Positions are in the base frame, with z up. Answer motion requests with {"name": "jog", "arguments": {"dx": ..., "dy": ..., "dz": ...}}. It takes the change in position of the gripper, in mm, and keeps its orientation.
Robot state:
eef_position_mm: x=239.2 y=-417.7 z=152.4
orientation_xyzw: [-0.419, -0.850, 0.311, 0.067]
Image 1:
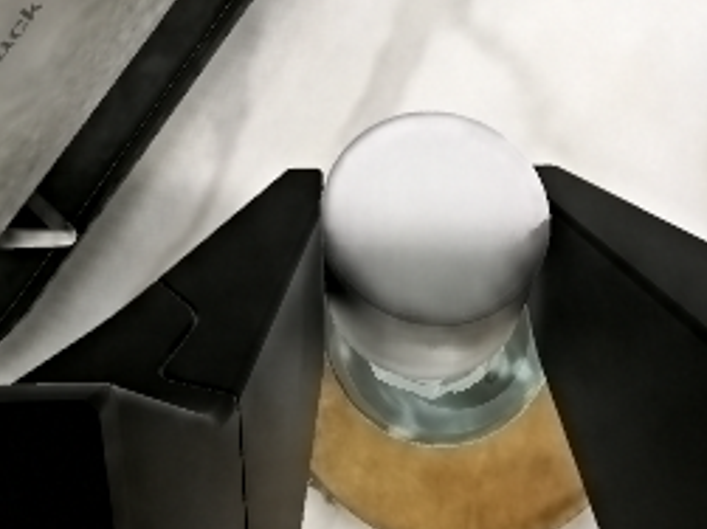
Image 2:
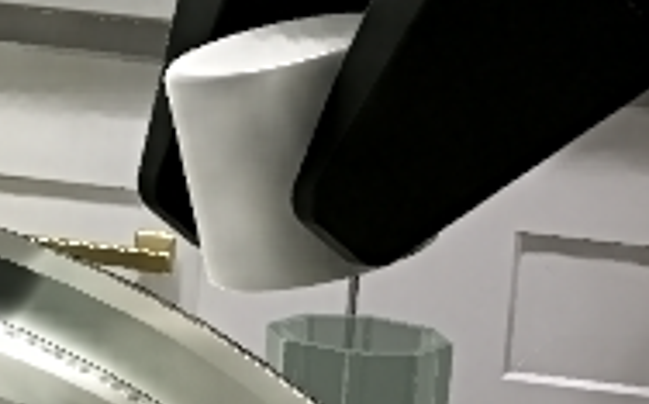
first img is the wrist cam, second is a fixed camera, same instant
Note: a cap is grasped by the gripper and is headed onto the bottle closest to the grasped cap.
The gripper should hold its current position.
{"name": "jog", "arguments": {"dx": 0.0, "dy": 0.0, "dz": 0.0}}
